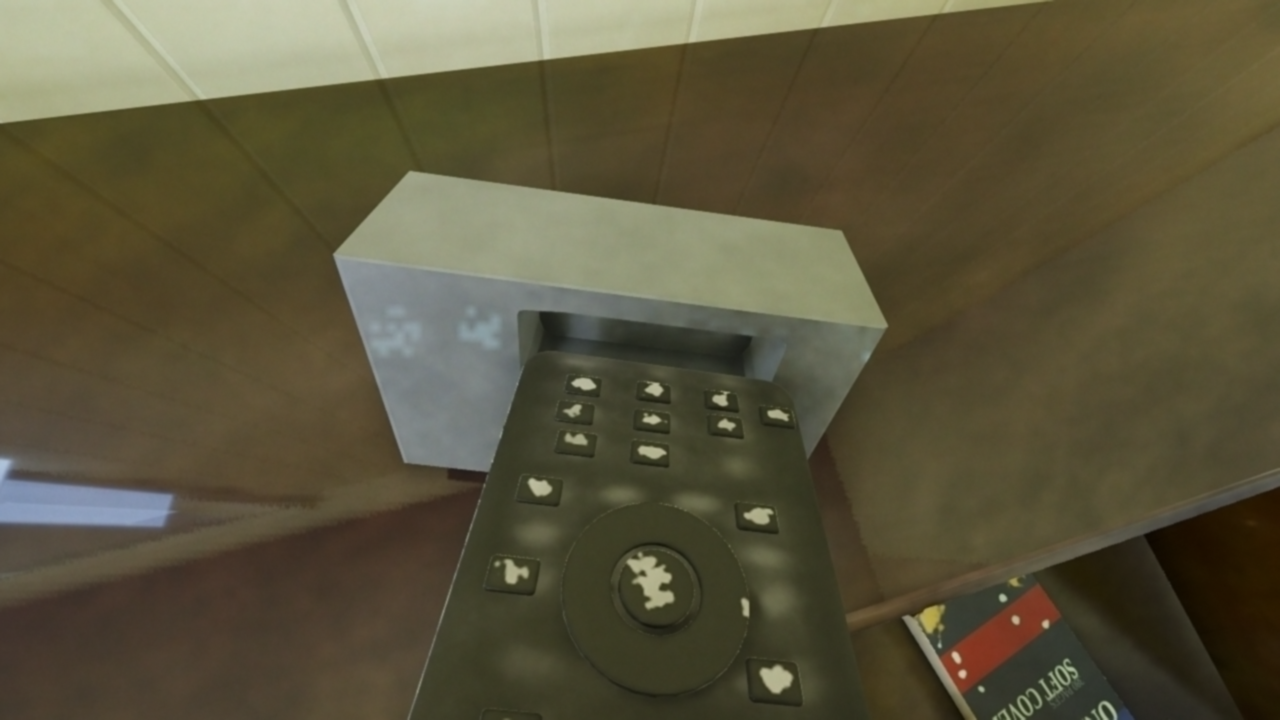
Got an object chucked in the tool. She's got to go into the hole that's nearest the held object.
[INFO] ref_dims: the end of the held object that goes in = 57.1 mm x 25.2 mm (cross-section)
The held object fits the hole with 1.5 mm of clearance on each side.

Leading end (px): (653, 399)
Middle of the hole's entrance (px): (646, 369)
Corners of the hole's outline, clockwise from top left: (516, 306), (789, 340), (754, 421), (521, 394)
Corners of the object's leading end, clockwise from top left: (538, 346), (781, 379), (751, 445), (537, 417)
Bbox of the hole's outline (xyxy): [516, 306, 789, 421]
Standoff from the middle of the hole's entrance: 7 mm
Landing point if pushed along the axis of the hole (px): (654, 376)

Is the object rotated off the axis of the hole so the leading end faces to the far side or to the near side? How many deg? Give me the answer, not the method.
1° to the far side

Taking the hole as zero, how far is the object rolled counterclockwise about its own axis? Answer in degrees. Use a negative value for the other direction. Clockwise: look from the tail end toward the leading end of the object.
-1

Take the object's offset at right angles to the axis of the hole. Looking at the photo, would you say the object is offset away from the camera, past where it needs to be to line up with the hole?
Yes

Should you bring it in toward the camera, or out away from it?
In toward the camera

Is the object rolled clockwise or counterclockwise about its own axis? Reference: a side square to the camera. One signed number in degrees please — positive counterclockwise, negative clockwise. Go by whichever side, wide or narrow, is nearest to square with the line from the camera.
-7
